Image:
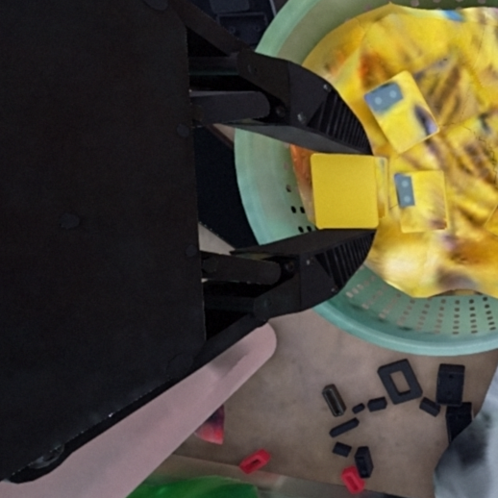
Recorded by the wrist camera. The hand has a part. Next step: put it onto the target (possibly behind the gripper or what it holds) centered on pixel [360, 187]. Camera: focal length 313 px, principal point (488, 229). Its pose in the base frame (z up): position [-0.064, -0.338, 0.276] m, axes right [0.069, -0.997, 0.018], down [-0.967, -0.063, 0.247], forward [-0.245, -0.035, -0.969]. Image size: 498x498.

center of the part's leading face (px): (347, 191)
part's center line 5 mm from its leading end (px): (345, 191)
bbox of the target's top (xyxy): [334, 154, 385, 219]
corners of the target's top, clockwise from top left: (334, 154), (384, 158), (385, 219), (337, 216)
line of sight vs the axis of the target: 22 degrees
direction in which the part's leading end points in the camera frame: [-0.14, -0.14, 0.98]
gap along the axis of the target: 28.3 mm
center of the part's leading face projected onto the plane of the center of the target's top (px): (365, 186)
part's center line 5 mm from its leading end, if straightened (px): (344, 192)
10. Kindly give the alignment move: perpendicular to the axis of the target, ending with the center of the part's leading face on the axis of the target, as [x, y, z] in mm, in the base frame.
[-1.4, 3.5, 0.0]
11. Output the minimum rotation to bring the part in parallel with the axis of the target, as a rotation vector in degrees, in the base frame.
[-7, -7, 0]
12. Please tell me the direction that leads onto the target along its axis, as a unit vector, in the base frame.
[0.00, 0.00, -1.00]
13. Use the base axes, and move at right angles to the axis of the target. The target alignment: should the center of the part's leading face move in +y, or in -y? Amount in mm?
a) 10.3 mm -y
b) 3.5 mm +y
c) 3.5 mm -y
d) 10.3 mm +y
b
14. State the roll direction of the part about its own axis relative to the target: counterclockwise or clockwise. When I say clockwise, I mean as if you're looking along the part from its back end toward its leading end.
counterclockwise
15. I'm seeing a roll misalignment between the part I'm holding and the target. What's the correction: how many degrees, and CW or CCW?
4° CW
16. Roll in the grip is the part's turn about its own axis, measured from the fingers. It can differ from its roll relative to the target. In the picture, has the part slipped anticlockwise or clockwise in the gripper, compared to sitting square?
anticlockwise
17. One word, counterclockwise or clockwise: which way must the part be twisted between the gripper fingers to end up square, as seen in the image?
clockwise
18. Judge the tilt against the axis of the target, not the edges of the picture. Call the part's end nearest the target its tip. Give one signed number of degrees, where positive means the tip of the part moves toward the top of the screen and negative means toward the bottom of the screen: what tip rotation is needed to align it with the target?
4
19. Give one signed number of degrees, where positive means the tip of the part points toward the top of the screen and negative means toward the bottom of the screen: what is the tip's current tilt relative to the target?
-4
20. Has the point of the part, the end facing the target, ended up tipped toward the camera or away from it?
Away from it
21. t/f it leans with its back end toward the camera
true
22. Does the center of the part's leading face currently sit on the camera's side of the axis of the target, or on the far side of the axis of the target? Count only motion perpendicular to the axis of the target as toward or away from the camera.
camera's side
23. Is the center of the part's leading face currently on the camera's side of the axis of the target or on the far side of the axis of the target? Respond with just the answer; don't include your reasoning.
camera's side
